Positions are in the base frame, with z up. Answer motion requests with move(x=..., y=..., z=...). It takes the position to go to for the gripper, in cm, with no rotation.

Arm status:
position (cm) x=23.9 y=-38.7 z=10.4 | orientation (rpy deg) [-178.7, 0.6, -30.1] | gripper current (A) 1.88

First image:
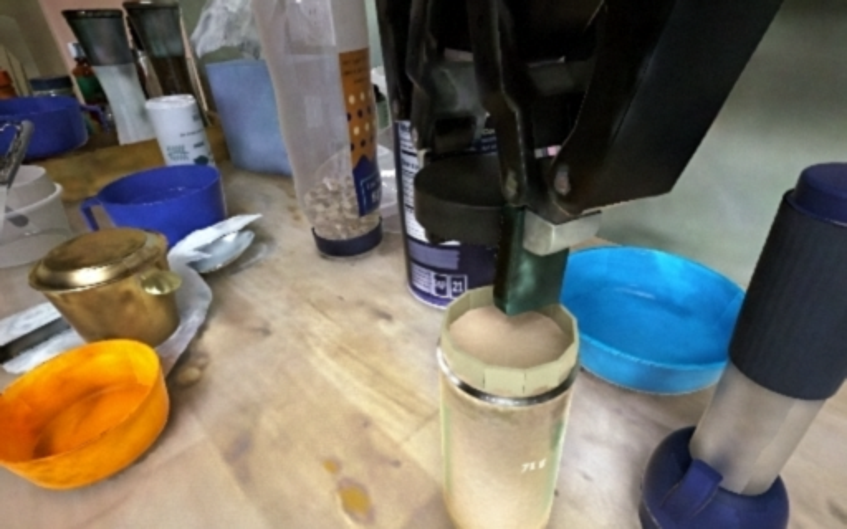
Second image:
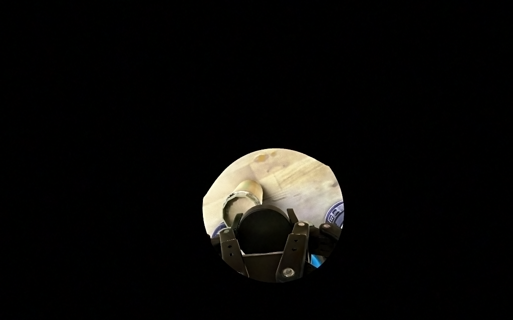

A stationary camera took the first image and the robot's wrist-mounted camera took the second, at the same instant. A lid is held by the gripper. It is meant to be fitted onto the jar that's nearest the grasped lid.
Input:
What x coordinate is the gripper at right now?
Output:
23.9 cm
